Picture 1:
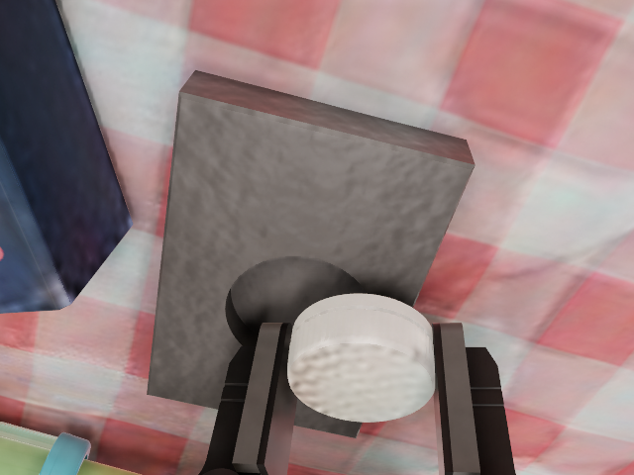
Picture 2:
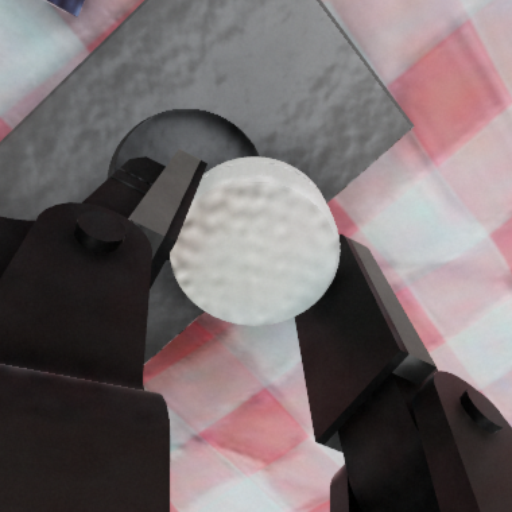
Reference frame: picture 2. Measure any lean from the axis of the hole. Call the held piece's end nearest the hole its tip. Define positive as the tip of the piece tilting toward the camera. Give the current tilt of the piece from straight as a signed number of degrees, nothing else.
6.0
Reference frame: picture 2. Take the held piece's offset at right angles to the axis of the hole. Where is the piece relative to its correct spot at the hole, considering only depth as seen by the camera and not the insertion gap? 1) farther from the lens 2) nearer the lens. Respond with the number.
1
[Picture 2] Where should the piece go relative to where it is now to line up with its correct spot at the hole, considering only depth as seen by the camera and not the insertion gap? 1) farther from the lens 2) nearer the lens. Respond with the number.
2
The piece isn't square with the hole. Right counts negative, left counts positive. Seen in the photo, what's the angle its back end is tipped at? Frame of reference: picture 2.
7.8°
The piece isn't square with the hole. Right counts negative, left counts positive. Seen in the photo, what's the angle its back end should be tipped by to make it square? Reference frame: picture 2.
-7.8°
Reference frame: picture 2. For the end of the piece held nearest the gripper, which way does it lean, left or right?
left
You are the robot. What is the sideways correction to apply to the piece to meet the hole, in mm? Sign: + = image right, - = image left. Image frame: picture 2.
-14.1 mm
